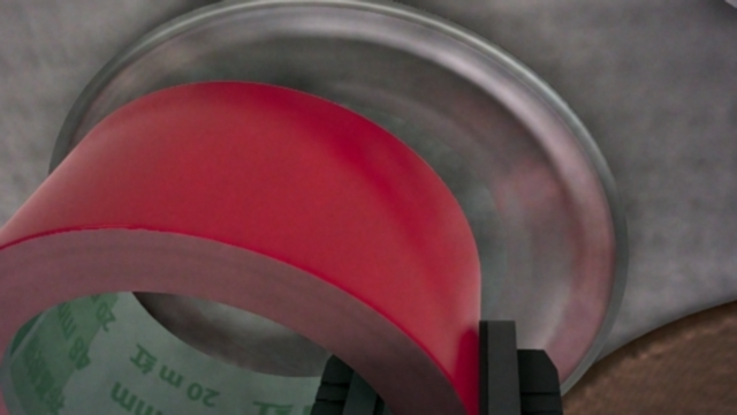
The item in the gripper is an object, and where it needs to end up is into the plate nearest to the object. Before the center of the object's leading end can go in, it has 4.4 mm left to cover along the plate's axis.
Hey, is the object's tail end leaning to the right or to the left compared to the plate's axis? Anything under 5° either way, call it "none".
none
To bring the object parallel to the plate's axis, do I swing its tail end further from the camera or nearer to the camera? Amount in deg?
4° nearer
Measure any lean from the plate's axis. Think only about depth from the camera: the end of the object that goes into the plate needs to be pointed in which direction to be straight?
Away from the camera
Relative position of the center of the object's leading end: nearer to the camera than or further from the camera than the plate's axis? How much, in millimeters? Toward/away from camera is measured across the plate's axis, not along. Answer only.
1 mm nearer
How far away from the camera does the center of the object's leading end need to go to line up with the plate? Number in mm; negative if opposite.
1
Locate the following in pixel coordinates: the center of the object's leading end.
(266,273)
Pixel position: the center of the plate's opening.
(328,282)
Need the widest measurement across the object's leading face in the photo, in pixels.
432
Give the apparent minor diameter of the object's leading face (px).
309
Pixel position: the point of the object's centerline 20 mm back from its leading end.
(243,335)
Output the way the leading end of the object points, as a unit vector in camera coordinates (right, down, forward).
[0.14, -0.60, 0.79]
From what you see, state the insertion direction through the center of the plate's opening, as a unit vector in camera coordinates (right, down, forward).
[0.10, -0.54, 0.83]
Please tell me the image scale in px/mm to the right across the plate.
4.0
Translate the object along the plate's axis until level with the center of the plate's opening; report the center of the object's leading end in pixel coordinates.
(270,262)
